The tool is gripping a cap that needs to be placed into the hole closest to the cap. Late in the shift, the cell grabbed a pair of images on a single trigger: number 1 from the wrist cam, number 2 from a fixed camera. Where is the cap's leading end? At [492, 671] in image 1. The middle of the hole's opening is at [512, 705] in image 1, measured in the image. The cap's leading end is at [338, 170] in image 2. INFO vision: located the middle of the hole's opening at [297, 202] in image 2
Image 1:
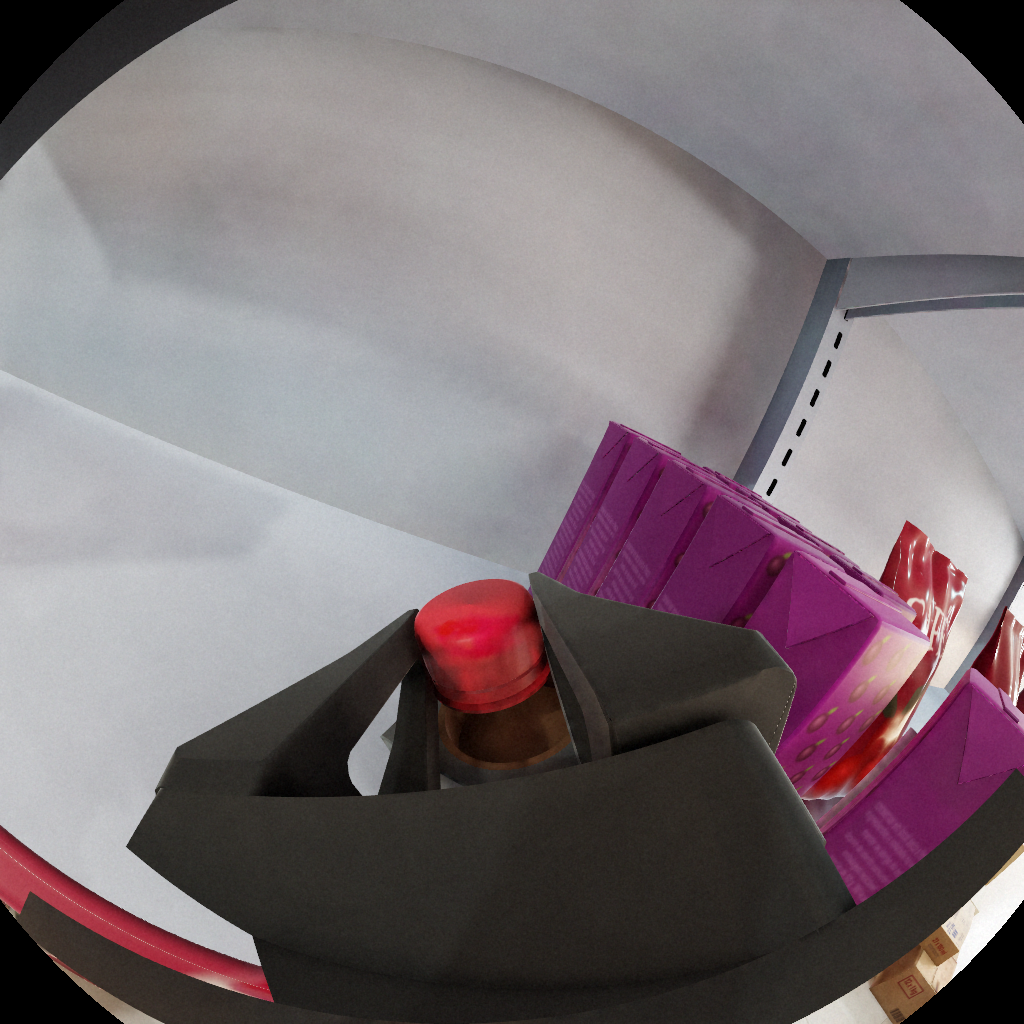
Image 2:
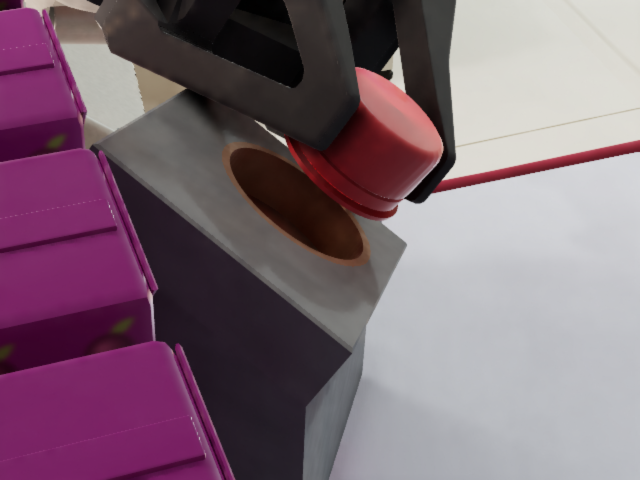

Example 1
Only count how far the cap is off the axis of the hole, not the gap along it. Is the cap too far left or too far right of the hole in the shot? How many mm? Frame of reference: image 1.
Left, 2 mm
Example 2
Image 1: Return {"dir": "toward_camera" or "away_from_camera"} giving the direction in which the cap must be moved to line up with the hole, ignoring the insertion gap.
{"dir": "toward_camera"}
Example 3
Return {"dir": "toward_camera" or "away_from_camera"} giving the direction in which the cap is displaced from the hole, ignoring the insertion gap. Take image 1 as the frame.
{"dir": "away_from_camera"}
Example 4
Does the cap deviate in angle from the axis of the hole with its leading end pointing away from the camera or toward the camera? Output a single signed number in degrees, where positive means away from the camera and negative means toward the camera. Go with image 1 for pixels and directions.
-5
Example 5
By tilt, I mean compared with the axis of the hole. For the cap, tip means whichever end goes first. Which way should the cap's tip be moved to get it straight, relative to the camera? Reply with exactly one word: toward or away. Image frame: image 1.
away
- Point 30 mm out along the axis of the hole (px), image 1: [482, 622]
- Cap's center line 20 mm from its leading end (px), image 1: [471, 607]
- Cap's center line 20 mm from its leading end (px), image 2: [394, 109]
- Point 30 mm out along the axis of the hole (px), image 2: [374, 105]
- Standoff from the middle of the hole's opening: 13 mm
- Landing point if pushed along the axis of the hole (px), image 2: [307, 210]
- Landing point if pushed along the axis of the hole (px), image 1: [504, 702]
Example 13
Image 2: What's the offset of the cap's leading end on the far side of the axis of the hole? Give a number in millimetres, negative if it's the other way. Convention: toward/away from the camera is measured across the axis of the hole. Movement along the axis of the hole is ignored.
0
